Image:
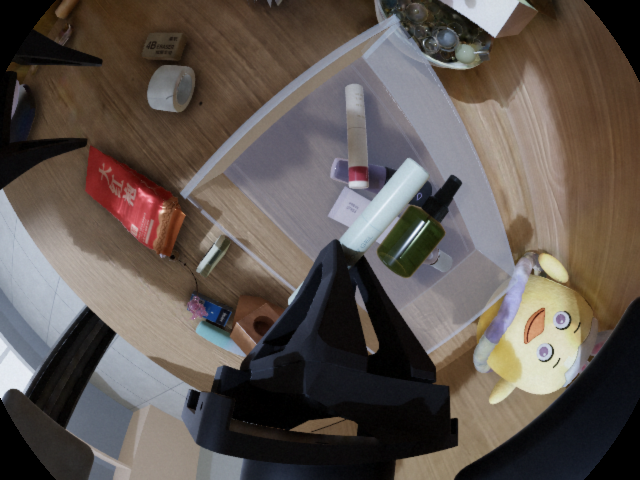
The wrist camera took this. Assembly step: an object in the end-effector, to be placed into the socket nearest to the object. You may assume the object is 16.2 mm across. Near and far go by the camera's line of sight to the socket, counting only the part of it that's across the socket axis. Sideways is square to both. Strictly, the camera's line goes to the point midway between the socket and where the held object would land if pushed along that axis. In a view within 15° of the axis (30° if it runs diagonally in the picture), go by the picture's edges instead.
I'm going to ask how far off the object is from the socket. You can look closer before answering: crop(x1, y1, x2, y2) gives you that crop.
crop(240, 270, 380, 410)
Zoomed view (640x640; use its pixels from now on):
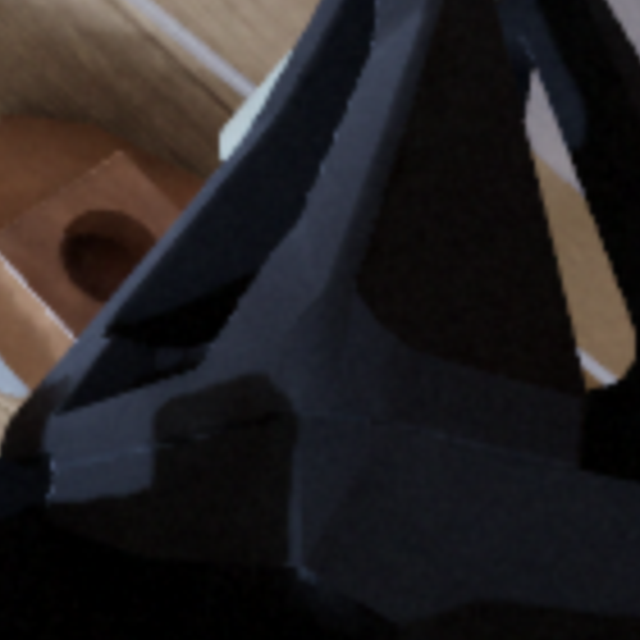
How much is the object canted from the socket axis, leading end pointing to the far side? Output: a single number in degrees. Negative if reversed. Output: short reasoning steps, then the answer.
If it were straight, the object would be seen about 43° from end-on
It's seen about 50° from end-on
Its tail end leans 50 - 43 = 7° to the far side, so its leading end points to the near side
Answer: -7
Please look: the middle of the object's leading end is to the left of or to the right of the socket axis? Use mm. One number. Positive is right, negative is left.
10.9
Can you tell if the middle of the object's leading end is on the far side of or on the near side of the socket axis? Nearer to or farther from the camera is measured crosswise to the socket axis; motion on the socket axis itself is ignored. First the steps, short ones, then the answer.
Leading end at (266, 165), socket at (113, 257)
Gap along the axis ≈ 60.5 mm
Pushed straight in, it lands at (127, 337)
Its miss has a component of 56.3 px to the near side
Scale that way ≈ 4.4 px/mm
Offset = 56.3 / 4.4 = 12.8 mm
Answer: Near side
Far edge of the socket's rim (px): (141, 222)
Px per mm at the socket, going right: 5.3
